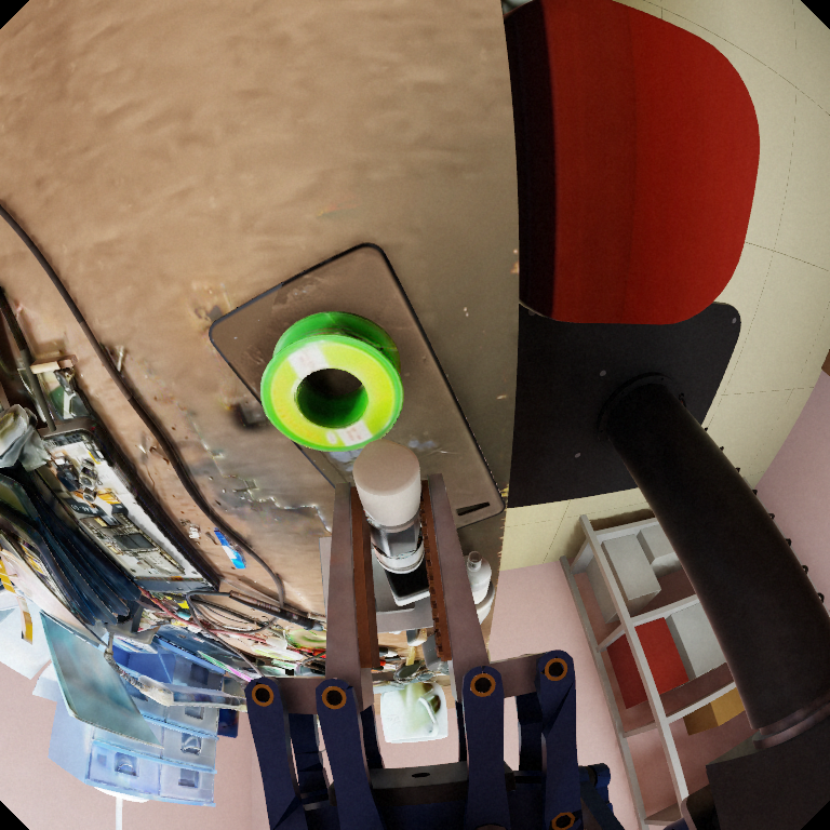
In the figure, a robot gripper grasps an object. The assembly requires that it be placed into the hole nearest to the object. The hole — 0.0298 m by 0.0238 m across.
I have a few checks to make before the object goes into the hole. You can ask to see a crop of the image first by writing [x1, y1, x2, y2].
[250, 420, 530, 700]
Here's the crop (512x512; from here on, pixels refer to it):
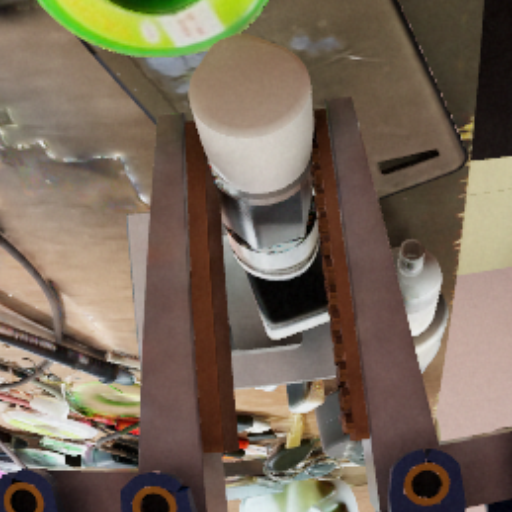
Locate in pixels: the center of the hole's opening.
(251, 293)
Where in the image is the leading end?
(289, 282)
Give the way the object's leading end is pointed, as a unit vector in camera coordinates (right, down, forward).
[0.04, 0.69, 0.72]
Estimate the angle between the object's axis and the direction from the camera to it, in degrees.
21
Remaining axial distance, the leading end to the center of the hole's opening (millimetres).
Can't tell exactly from nearly end-on: roughly 0 to 10 mm. A look from the side would settle it.
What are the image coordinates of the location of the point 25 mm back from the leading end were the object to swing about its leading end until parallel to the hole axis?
(283, 275)
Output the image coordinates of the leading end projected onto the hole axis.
(249, 291)
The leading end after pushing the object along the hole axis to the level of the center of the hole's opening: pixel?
(290, 283)
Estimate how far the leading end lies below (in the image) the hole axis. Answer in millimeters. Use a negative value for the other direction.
-2.4
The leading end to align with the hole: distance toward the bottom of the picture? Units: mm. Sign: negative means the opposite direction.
2.4
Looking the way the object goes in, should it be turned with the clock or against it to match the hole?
With it
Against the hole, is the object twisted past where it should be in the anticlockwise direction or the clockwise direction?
anticlockwise
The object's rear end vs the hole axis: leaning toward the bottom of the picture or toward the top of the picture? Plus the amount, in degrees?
17 degrees up
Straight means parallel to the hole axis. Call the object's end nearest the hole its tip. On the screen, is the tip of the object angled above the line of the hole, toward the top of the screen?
No
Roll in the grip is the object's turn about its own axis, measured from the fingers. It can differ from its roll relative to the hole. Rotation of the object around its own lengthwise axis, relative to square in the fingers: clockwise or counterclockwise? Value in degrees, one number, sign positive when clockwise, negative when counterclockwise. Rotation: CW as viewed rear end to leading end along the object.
-14
